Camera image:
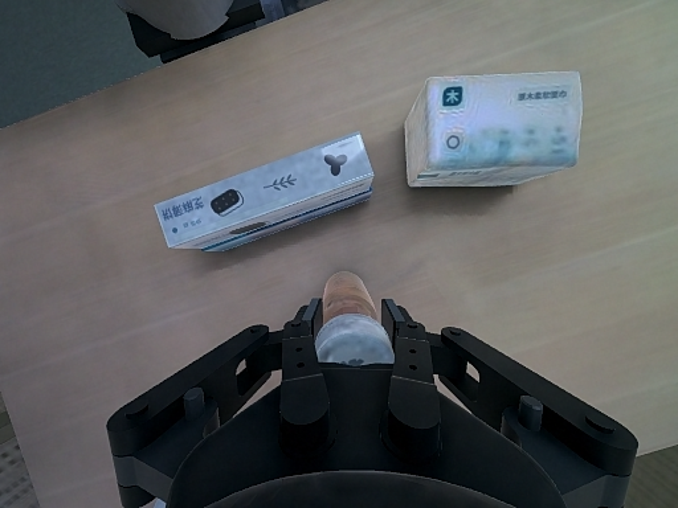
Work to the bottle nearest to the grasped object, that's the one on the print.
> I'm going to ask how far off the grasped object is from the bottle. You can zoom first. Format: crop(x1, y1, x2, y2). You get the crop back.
crop(280, 260, 420, 400)
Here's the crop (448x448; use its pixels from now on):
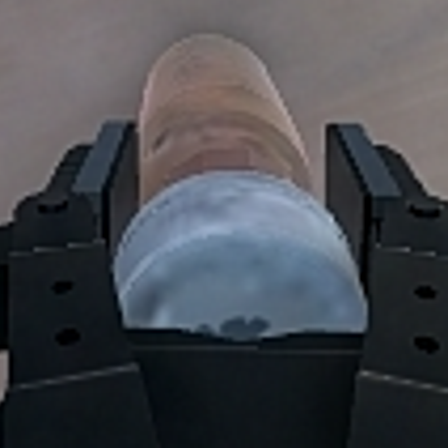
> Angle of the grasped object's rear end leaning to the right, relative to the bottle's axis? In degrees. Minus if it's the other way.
0.2
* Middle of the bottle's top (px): (229, 252)
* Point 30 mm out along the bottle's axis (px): (234, 329)
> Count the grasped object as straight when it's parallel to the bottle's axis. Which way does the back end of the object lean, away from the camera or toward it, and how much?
Away from the camera, 8.4 degrees.
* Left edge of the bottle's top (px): (142, 256)
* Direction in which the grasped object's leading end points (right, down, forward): [0.02, -0.16, 0.99]
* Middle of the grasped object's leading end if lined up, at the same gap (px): (233, 303)
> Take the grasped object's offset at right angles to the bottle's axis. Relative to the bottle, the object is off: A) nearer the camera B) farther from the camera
A
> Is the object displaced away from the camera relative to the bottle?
No
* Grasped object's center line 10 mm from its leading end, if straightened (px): (235, 313)
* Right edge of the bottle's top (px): (318, 247)
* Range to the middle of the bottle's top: 14.9 cm
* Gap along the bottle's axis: 21 mm
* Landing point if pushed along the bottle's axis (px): (230, 236)
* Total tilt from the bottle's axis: 8.4°
